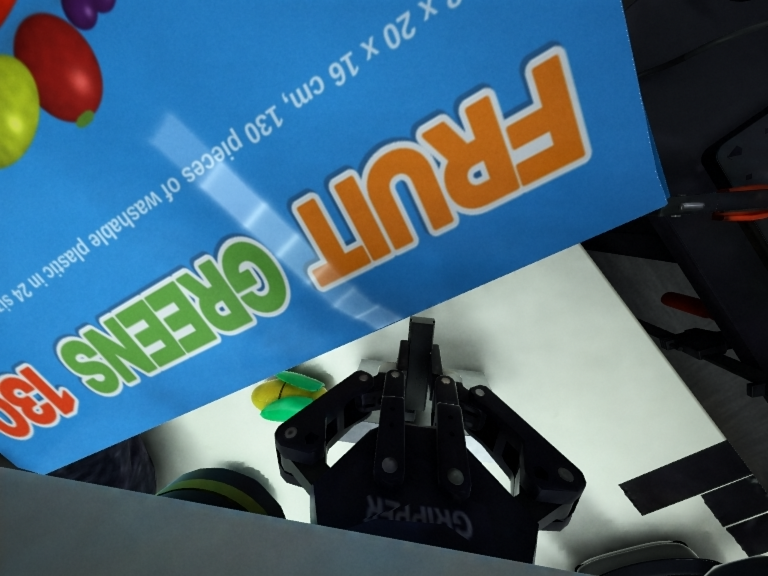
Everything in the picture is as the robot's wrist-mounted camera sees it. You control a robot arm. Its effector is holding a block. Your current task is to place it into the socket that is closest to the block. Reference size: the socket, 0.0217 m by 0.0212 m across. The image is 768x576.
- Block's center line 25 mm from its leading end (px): (416, 374)
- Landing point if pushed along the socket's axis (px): (412, 409)
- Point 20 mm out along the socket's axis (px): (403, 387)
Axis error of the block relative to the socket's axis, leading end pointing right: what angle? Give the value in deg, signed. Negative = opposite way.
0
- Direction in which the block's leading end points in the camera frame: [-0.07, 0.98, 0.19]
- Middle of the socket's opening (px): (401, 409)
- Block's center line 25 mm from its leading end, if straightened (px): (416, 375)
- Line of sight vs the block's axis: 55°
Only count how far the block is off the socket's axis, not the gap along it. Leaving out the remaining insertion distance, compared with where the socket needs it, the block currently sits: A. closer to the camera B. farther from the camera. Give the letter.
B
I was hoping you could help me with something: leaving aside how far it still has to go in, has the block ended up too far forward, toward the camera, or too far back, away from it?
back
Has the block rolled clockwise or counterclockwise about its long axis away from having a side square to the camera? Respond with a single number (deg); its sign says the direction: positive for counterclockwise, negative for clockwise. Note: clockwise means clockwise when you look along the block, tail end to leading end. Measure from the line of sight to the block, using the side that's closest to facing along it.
2
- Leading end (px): (413, 403)
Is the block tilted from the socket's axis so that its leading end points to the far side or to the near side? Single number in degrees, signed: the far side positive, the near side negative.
-3
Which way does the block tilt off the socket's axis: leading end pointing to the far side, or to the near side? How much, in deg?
Near side, 3°
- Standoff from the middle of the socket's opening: 5.8 mm
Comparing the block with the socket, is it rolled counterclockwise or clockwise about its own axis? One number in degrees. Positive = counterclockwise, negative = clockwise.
-2
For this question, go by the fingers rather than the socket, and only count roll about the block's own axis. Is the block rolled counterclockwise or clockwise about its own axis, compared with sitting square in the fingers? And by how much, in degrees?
Clockwise, 1°
